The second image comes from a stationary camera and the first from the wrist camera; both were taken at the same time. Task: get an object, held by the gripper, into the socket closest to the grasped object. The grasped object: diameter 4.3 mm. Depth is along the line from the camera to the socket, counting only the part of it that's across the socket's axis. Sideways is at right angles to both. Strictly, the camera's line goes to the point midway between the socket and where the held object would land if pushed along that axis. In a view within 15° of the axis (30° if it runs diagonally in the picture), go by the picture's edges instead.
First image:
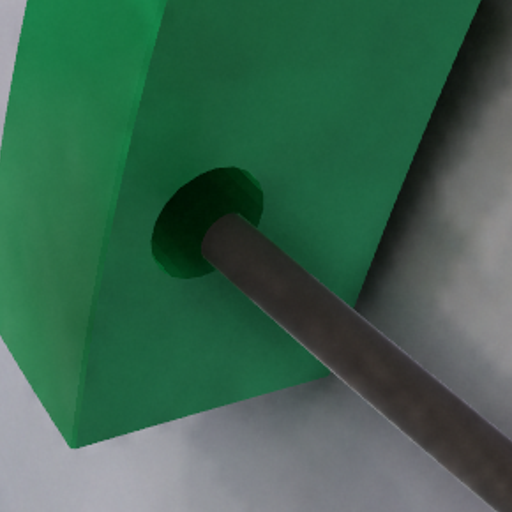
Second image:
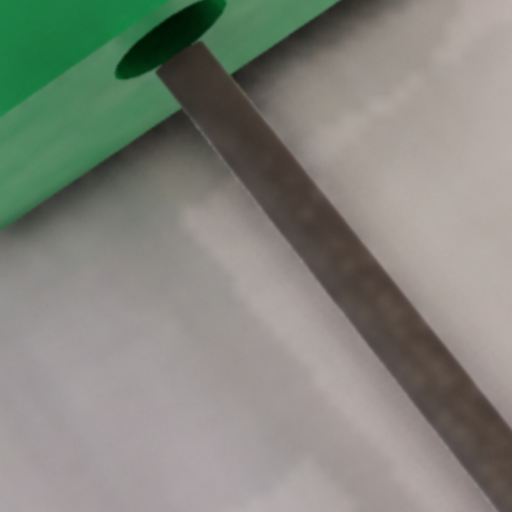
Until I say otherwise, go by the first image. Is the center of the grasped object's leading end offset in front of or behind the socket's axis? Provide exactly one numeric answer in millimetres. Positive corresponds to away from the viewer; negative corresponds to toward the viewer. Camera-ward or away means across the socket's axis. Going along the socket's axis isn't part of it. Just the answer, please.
1

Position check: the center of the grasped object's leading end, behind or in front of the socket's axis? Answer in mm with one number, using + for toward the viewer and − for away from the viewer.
-1

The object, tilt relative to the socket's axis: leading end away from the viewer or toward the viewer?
Toward

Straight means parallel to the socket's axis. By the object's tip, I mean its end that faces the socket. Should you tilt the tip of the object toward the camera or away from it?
away

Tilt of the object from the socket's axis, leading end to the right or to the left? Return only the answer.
Left

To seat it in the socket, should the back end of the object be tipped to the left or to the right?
left
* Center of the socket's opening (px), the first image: [208, 224]
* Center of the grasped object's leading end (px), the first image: [223, 236]
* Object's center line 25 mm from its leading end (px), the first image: [458, 438]
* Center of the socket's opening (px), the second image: [170, 38]
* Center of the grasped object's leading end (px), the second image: [178, 56]
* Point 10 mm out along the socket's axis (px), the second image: [253, 139]
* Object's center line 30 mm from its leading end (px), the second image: [440, 388]
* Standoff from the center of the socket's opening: 1 mm
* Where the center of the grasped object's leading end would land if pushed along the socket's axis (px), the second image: [167, 43]
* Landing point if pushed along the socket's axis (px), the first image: [214, 227]

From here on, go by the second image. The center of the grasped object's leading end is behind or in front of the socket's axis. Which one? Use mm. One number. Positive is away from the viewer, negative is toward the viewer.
1
